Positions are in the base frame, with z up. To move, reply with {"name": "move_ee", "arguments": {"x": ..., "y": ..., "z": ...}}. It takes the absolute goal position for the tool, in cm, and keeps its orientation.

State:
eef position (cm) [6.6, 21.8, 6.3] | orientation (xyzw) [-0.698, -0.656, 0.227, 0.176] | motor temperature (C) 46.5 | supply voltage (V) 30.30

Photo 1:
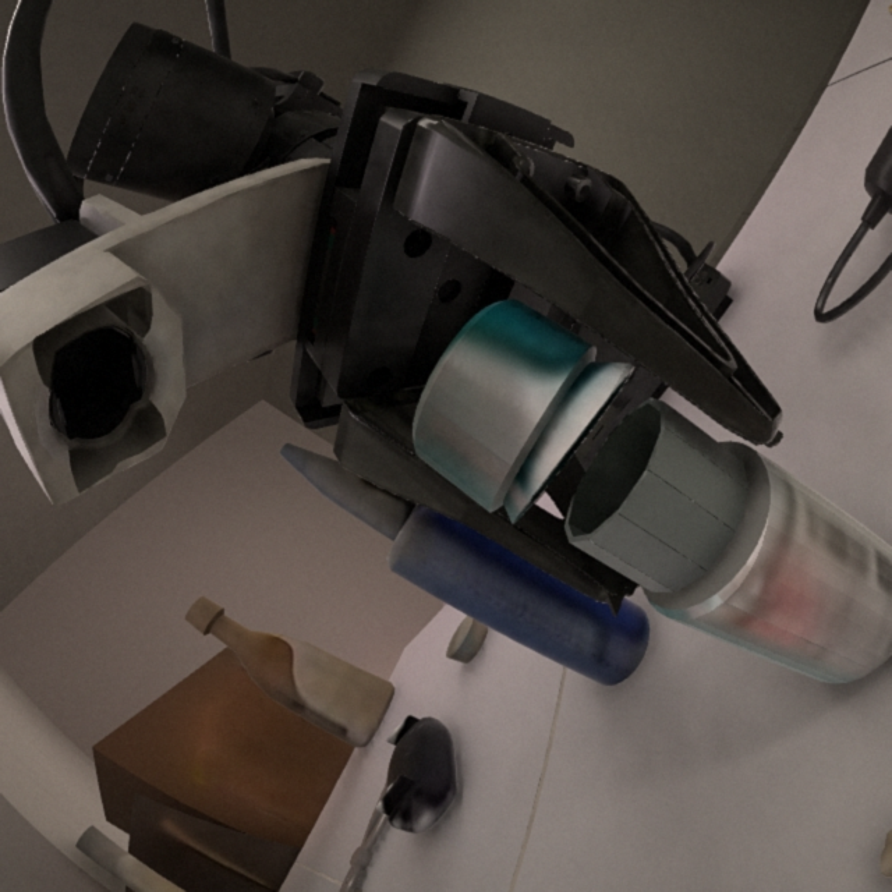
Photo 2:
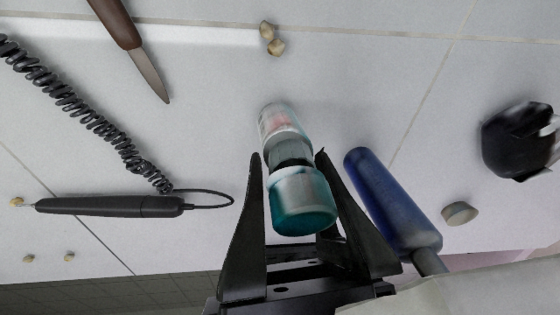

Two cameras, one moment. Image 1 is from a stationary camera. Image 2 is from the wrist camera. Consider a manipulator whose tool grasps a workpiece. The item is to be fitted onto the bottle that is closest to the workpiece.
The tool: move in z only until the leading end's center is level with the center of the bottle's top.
{"name": "move_ee", "arguments": {"x": 6.6, "y": 21.8, "z": 5.5}}

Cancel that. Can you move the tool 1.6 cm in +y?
{"name": "move_ee", "arguments": {"x": 6.6, "y": 23.4, "z": 6.3}}
